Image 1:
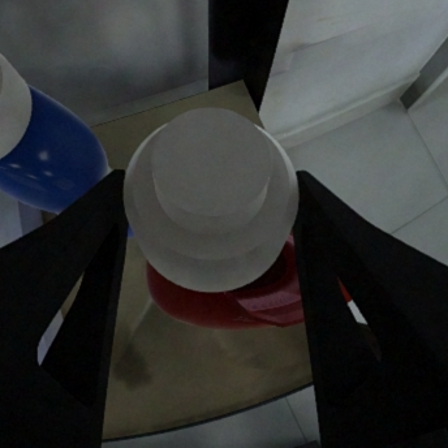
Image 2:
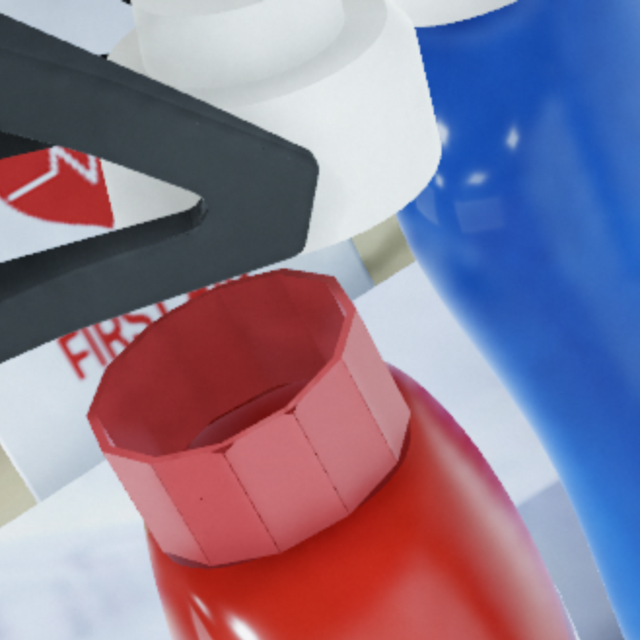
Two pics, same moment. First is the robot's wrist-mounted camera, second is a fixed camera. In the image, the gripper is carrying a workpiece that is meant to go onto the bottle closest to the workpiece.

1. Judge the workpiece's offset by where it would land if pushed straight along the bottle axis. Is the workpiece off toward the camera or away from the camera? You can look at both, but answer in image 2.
away from the camera
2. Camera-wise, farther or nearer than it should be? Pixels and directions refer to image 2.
Farther
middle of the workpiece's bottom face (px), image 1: (210, 213)
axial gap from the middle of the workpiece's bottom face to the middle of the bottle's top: 10.2 mm
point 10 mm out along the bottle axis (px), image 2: (188, 307)
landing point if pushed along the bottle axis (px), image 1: (210, 217)
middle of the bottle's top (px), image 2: (218, 362)
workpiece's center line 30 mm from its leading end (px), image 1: (210, 164)
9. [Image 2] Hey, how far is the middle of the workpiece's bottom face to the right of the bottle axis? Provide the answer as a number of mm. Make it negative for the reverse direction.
19.2
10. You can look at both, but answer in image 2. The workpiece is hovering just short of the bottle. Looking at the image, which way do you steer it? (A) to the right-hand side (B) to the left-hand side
B
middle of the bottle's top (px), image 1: (285, 264)
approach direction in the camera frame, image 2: [0.46, 0.73, 0.51]
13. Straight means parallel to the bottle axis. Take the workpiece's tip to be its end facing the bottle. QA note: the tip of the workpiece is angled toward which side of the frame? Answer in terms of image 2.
Left
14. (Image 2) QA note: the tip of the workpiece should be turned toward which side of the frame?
Right
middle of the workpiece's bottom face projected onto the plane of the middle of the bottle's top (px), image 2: (304, 234)
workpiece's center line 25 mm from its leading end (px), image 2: (239, 23)
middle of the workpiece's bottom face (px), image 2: (275, 179)
